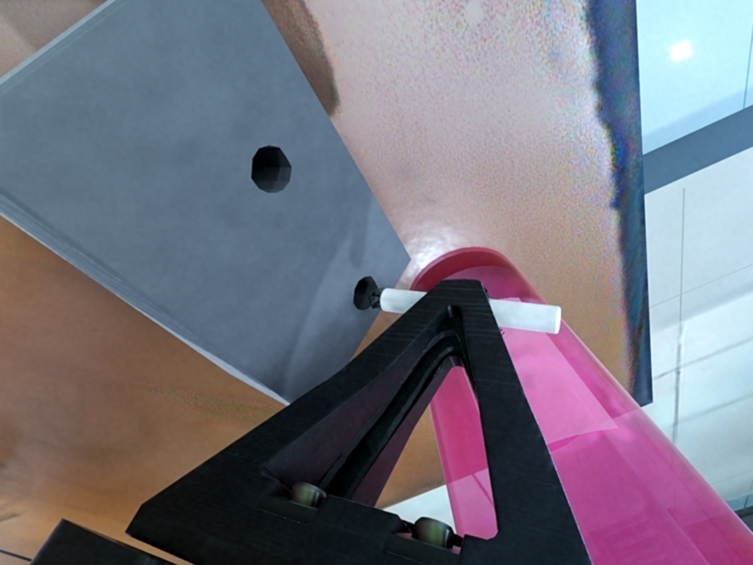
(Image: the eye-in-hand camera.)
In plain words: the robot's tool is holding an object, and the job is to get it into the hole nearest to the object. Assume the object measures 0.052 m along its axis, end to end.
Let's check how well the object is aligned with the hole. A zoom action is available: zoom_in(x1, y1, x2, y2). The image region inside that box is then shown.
zoom_in(290, 200, 440, 350)
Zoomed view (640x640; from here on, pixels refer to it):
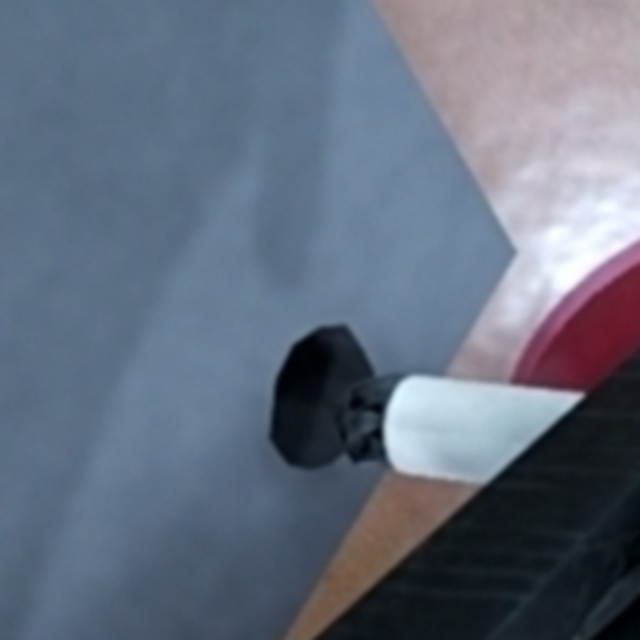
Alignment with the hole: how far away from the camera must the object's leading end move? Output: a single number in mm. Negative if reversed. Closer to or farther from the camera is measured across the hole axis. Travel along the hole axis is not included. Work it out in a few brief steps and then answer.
Leading end at (337, 413), hole at (323, 401)
Gap along the axis ≈ 5.8 mm
Pushed straight in, it lands at (276, 397)
Its miss has a component of 45.9 px closer to the camera
Scale that way ≈ 8.99 px/mm
Offset = 45.9 / 8.99 = 5.1 mm
Final answer: +5.1
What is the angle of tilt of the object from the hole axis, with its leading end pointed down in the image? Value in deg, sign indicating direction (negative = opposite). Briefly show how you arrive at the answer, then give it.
Leading end at (337, 413)
10 mm back along its center line: (467, 428)
If it were straight, that would be at (450, 442)
The difference has a component of 17.4 px up in the image
At about 15.07 px/mm, that's 17.4 / 15.07 = 1.2 mm
Its tail end leans asin(1.2 / 10) = 7° that way, so its leading end points down in the image
Final answer: +7
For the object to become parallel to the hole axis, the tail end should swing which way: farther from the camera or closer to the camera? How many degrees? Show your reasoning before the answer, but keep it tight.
Leading end at (337, 413)
10 mm back along its center line: (467, 428)
If it were straight, that would be at (450, 442)
The difference has a component of 15.8 px farther from the camera
At about 8.77 px/mm, that's 15.8 / 8.77 = 1.8 mm
Its tail end leans asin(1.8 / 10) = 10° that way, so its leading end points closer to the camera
Final answer: 10° closer
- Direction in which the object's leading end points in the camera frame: [-0.88, -0.09, 0.47]
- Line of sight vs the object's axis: 61°
